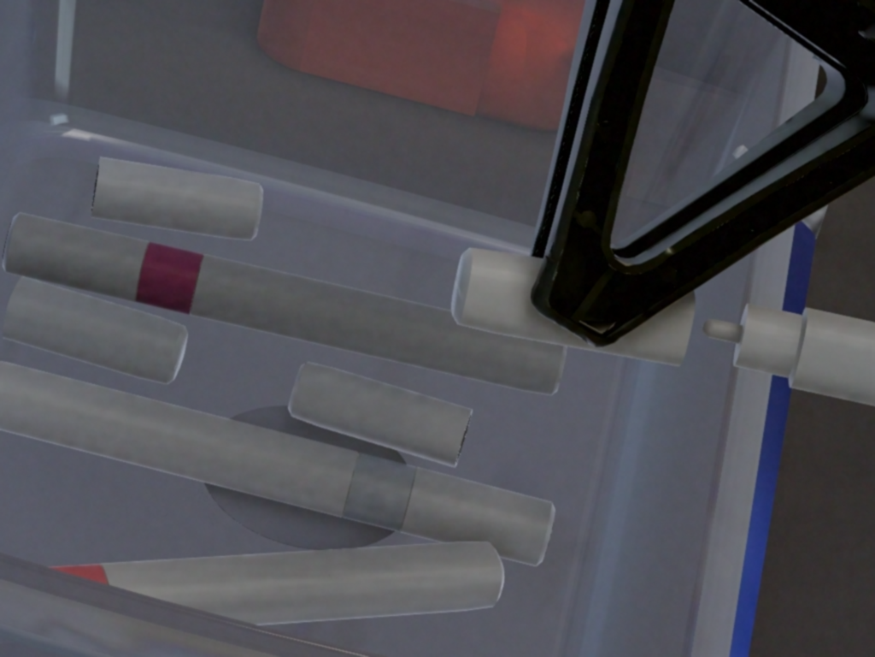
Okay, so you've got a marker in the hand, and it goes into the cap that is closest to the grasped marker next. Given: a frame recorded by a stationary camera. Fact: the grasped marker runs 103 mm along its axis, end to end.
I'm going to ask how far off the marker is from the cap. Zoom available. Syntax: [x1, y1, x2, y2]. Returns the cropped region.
[555, 170, 875, 490]
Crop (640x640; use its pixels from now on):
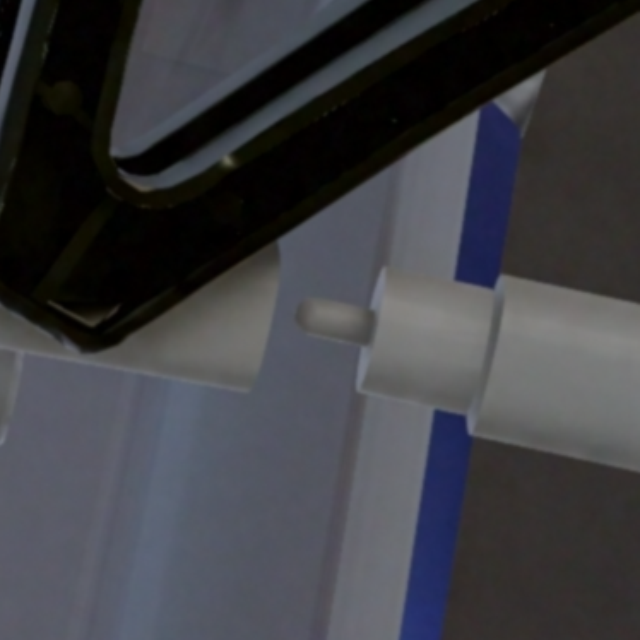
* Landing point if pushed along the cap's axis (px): [259, 306]
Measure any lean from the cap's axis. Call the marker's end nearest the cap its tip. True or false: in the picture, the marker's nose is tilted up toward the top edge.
True
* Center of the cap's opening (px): [258, 311]
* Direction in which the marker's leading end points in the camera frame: [-0.98, -0.21, 0.00]
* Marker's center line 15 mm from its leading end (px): [477, 352]
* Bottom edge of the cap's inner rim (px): [246, 379]
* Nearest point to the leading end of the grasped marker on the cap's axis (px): [293, 317]
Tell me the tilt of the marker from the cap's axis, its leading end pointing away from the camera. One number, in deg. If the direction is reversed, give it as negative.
6
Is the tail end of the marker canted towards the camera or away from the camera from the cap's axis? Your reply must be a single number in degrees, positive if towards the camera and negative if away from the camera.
6
